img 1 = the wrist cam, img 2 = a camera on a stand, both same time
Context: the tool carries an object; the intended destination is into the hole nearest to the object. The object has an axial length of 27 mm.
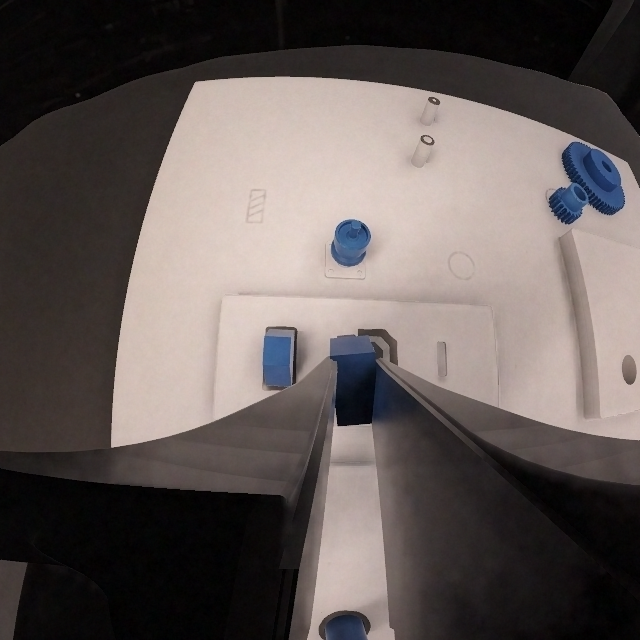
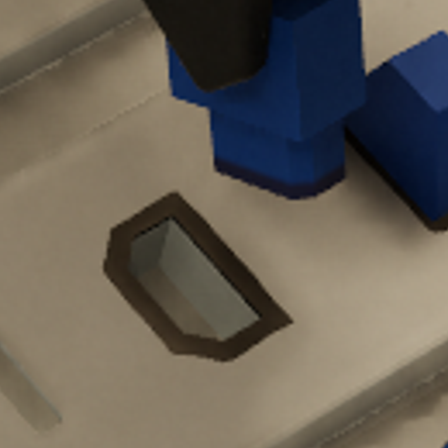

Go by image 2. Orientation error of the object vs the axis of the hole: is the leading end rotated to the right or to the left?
right
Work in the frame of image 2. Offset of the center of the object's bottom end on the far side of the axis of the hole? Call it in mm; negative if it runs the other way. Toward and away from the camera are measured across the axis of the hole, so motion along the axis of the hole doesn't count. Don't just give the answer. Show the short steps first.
Image 2: leading end at [274, 172], hole at [187, 283]
Image 1: leading end at [350, 358], hole at [377, 359]
Let g be the gap along the axis, d the offset away from image 2's camera, and s the offset to the right in image 2
s ≈ 6.2 mm
In image 2 it looks 16.0 mm out along the axis: 0.57 g + 0.82 d - 0.01 s = 16.0
In image 1 it looks -7.6 mm out along the axis: 0.26 g - 0.96 d - 0.08 s = -7.6
Solving: g = 12.6 mm, d = 10.8 mm
Final answer: +10.8
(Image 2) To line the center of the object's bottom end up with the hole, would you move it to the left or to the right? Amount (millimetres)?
6.2 mm left
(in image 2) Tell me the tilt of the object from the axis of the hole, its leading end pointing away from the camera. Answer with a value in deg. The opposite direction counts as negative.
-21
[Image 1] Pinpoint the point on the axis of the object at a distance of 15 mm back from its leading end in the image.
[353, 374]
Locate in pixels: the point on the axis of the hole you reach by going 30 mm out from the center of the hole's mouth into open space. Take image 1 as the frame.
[399, 345]
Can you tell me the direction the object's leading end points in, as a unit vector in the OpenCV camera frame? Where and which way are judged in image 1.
[0.04, -0.22, 0.97]
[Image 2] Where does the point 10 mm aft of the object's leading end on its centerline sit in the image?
[268, 101]
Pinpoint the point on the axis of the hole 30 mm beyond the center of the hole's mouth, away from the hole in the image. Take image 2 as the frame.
[229, 142]
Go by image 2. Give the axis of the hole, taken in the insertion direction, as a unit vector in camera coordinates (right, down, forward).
[-0.04, 0.48, 0.88]
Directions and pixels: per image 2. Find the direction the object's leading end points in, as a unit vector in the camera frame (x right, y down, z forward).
[0.17, 0.80, 0.58]
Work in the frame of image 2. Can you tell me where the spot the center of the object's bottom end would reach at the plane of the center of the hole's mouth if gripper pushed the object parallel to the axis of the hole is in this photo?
[255, 230]
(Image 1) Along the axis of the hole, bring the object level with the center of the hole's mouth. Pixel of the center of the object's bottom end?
[345, 362]
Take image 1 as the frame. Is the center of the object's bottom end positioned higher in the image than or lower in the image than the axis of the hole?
lower
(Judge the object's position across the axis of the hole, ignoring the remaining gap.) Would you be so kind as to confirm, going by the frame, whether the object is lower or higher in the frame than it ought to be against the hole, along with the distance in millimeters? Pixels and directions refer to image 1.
Lower, 1.3 mm
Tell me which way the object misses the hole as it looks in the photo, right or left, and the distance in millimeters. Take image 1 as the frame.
Left, 12.4 millimeters
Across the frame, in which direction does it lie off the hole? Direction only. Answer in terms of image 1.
left
